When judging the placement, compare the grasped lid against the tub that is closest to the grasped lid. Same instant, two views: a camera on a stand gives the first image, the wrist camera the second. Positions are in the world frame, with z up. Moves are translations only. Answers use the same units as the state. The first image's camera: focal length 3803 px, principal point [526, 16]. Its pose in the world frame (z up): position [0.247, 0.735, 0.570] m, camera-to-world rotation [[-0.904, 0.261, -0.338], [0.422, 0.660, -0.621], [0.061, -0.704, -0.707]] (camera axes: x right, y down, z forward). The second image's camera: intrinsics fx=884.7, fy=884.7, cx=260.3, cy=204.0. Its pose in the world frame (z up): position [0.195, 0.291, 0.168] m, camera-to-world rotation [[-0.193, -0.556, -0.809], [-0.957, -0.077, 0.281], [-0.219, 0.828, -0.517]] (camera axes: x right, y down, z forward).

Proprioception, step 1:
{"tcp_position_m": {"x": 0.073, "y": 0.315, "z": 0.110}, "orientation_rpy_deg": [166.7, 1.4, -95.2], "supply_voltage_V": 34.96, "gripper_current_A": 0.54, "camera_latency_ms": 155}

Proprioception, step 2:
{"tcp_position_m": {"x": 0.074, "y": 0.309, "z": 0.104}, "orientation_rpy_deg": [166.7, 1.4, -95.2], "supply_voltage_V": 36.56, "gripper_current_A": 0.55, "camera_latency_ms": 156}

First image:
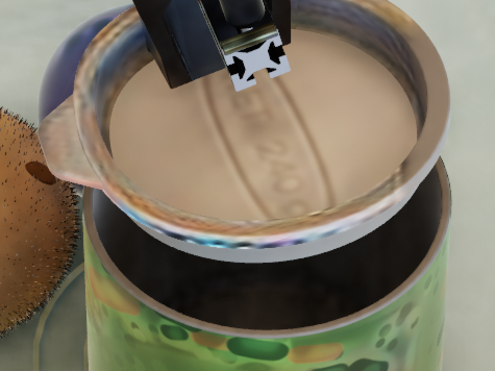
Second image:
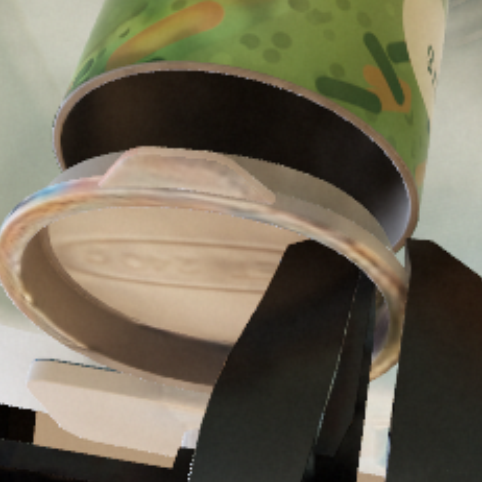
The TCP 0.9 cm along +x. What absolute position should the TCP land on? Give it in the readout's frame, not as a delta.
{"x": 0.083, "y": 0.309, "z": 0.104}
